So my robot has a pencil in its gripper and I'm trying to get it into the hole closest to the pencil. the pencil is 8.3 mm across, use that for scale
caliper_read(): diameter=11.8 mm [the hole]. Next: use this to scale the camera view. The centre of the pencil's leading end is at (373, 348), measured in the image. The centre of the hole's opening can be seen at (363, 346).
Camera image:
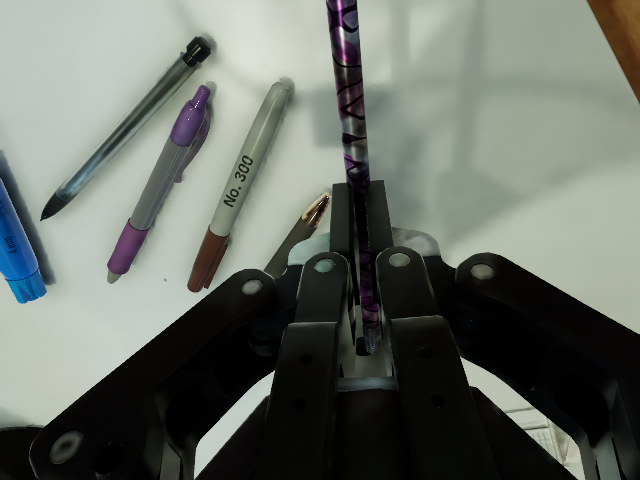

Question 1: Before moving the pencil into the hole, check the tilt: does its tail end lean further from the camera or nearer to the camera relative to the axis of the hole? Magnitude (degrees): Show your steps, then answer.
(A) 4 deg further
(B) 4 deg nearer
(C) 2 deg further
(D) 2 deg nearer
If it were straight, the pencil would be seen about 41° from end-on
It's seen about 37° from end-on
Its tail end leans 41 - 37 = 4° nearer to the camera, so its leading end points further from the camera
Answer: B
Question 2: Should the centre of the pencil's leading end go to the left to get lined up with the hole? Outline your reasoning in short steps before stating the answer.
Leading end at (373, 348), hole at (363, 346)
Gap along the axis ≈ 0.4 mm
Pushed straight in, it lands at (373, 348)
Its miss has a component of 10.1 px to the right
Scale that way ≈ 2.14 px/mm
Offset = 10.1 / 2.14 = 4.7 mm
Answer: yes
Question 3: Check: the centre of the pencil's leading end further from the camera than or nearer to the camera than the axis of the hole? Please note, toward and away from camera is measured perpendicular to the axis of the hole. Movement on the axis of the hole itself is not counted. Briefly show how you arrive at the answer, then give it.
Leading end at (373, 348), hole at (363, 346)
Gap along the axis ≈ 0.4 mm
Pushed straight in, it lands at (373, 348)
Its miss has a component of 3.3 px nearer to the camera
Scale that way ≈ 1.67 px/mm
Offset = 3.3 / 1.67 = 2.0 mm
Answer: nearer
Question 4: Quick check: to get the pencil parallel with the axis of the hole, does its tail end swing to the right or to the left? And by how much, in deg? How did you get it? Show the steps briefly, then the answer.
Leading end at (373, 348)
50 mm back along its center line: (366, 269)
If it were straight, that would be at (365, 263)
The difference has a component of 0.5 px to the right
At about 2.55 px/mm, that's 0.5 / 2.55 = 0.2 mm
Its tail end leans asin(0.2 / 50) = 0° that way
Answer: 0 deg
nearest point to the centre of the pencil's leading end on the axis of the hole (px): (363, 345)
